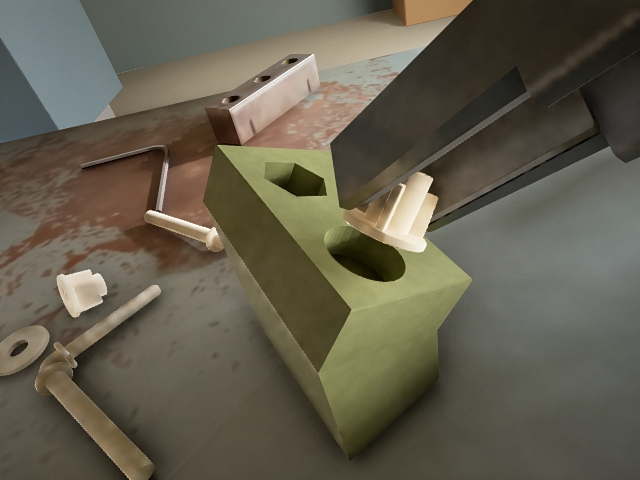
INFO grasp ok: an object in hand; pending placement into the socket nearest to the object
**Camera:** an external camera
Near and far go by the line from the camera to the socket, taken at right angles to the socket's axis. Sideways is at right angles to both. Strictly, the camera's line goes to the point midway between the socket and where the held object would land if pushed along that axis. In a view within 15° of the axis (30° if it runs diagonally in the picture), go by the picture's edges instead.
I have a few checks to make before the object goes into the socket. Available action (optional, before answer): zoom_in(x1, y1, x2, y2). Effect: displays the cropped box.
zoom_in(270, 170, 460, 360)
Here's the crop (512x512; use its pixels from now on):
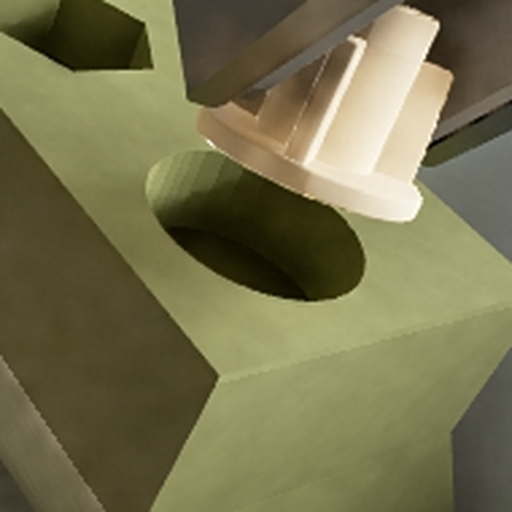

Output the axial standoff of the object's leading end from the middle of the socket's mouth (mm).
8.7 mm

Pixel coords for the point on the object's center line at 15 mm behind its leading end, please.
x=364, y=31

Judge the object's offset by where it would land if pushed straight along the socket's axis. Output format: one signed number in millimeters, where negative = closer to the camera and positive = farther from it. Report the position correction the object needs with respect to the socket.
1.6

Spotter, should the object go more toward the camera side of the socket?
No

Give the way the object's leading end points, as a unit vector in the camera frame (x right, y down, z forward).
[-0.37, 0.89, 0.25]

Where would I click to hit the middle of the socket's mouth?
x=257, y=220

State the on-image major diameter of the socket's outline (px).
237 px

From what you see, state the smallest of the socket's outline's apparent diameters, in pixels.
120 px

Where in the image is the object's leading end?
x=302, y=169

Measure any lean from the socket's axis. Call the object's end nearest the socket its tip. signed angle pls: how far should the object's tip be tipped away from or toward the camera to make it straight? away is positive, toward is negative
+17°

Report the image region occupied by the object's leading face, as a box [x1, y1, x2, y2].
[192, 119, 412, 224]
